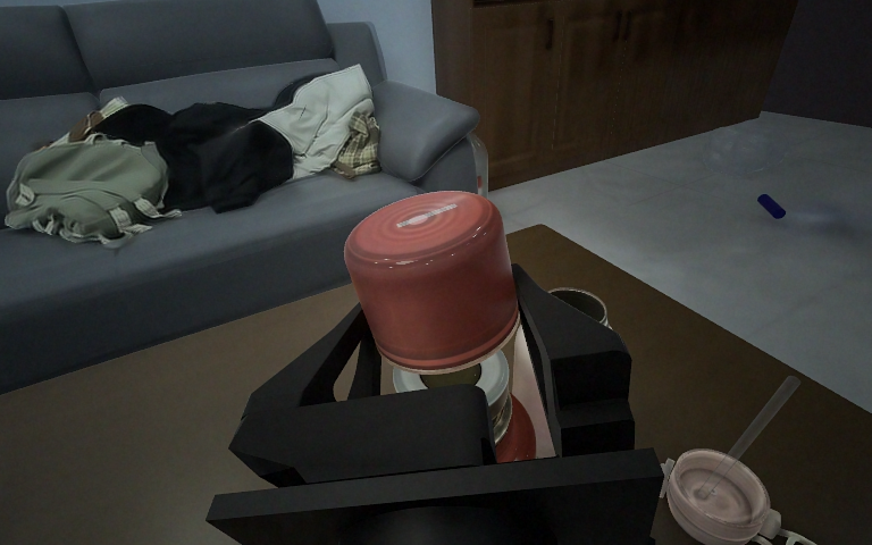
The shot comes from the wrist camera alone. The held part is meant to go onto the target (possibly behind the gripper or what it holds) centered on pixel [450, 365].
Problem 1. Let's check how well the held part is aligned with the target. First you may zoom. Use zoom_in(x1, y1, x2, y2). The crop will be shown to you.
zoom_in(340, 170, 650, 480)
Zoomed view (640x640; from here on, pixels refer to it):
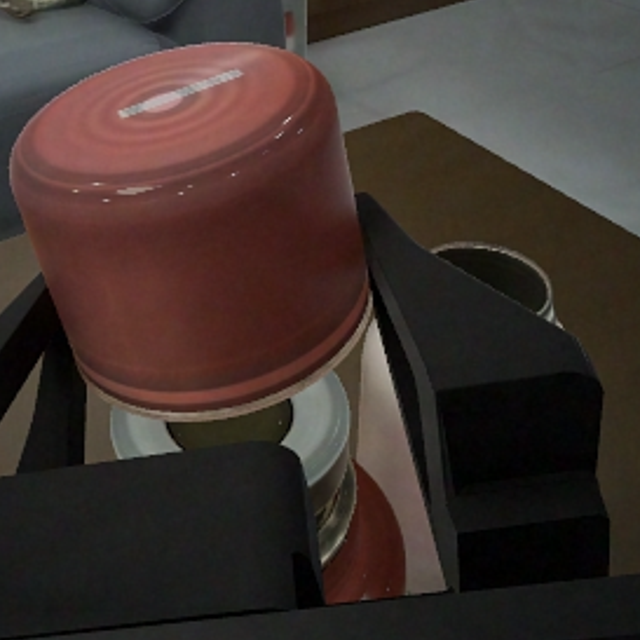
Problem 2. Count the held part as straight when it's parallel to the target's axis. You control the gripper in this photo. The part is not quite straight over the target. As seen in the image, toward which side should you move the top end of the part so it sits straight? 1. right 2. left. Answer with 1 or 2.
1
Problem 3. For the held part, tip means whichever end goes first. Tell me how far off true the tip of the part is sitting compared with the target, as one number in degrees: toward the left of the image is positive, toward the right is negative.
-9.4°
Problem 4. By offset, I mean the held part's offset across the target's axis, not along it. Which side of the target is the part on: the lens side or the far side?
the far side
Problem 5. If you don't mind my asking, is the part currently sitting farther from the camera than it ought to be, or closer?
farther
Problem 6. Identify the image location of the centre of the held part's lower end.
(219, 309)
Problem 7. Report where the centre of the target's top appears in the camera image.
(228, 403)
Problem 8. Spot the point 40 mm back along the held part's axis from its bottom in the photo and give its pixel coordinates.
(174, 145)
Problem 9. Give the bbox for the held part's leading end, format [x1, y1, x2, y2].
[74, 222, 372, 421]
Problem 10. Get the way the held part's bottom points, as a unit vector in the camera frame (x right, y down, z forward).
[0.22, 0.83, 0.52]
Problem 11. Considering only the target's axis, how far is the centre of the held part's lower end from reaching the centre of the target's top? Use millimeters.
17.8 mm
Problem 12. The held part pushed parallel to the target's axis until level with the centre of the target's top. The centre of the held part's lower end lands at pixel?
(223, 371)
